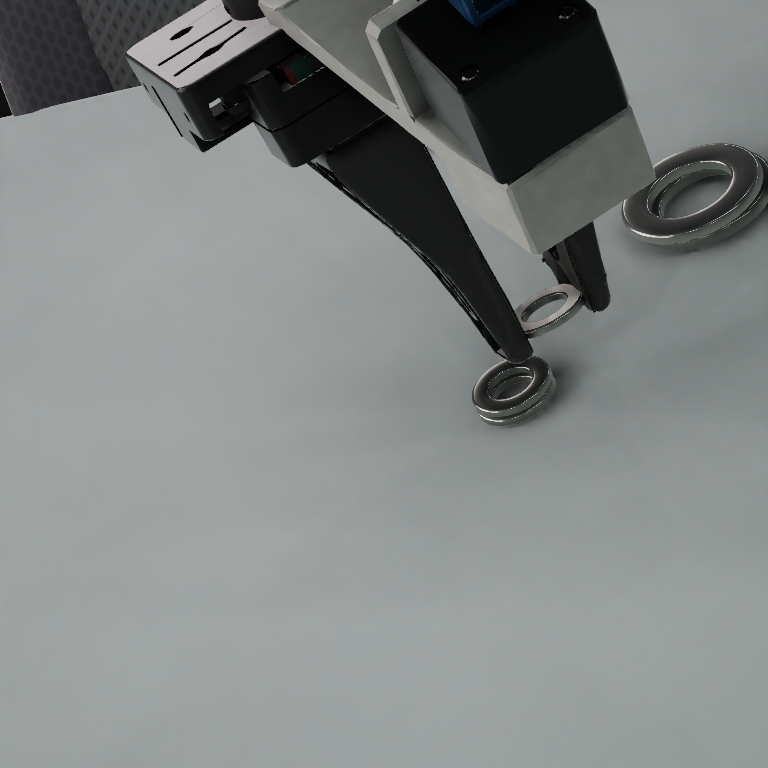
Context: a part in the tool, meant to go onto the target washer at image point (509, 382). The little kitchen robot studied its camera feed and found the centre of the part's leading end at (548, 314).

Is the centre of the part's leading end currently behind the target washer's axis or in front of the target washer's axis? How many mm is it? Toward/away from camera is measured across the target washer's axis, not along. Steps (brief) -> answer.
Leading end at (548, 314), target washer at (509, 382)
Gap along the axis ≈ 16.3 mm
Pushed straight on, it lands at (574, 367)
Its miss has a component of 15.3 px toward the viewer
Scale that way ≈ 2.45 px/mm
Offset = 15.3 / 2.45 = 6.2 mm
=> In front, 6.2 mm
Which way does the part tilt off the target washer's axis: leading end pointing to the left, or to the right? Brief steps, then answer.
Leading end at (548, 314)
10 mm back along its center line: (528, 278)
If it were straight, that would be at (531, 280)
The difference has a component of 1.9 px to the left
At about 4.45 px/mm, that's 1.9 / 4.45 = 0.4 mm
Its upper end leans asin(0.4 / 10) = 2° that way, so its leading end points to the right
=> Right
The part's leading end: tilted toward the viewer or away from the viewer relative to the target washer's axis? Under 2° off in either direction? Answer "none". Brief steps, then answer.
Leading end at (548, 314)
10 mm back along its center line: (528, 278)
If it were straight, that would be at (531, 280)
The difference has a component of 4.4 px away from the viewer
At about 2.4 px/mm, that's 4.4 / 2.4 = 1.8 mm
Its upper end leans asin(1.8 / 10) = 10° that way, so its leading end points toward the viewer
=> Toward
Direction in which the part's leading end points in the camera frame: [0.47, 0.80, 0.38]
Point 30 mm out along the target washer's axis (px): (459, 284)
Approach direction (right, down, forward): [0.40, 0.74, 0.55]
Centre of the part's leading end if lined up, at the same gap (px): (483, 329)
